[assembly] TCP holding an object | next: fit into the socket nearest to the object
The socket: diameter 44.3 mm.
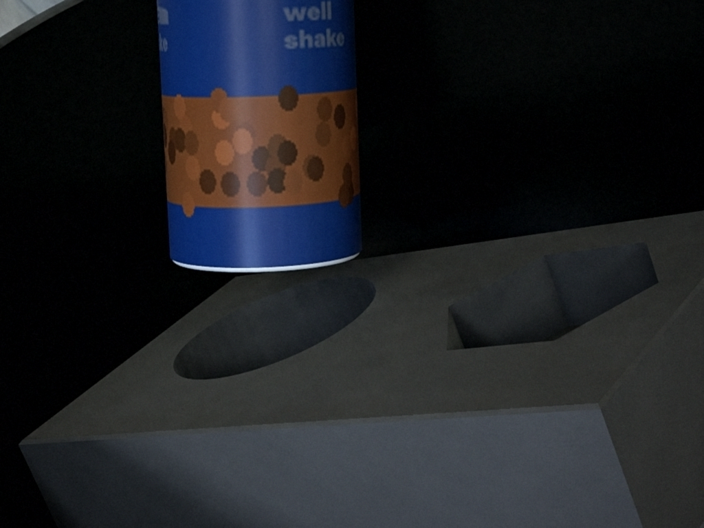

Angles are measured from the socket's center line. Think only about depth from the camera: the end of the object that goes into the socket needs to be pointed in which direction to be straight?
Away from the camera
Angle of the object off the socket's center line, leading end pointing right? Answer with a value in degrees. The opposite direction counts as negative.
-20
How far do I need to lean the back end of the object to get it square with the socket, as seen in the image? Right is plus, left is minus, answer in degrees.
-20°
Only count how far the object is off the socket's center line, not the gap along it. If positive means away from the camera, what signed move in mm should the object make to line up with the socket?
+1.9 mm
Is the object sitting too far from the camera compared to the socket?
No
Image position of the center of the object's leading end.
[266, 257]
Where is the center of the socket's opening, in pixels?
[274, 326]
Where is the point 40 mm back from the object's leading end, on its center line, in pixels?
[258, 56]
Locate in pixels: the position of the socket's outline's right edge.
[374, 284]
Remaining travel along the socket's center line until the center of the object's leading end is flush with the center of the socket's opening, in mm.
14.7 mm
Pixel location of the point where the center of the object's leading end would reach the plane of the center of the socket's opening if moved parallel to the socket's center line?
[292, 321]
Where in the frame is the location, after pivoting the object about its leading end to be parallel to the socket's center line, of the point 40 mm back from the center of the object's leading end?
[190, 72]
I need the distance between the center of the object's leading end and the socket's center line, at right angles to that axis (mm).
4.3 mm
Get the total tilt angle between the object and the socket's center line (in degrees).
20°
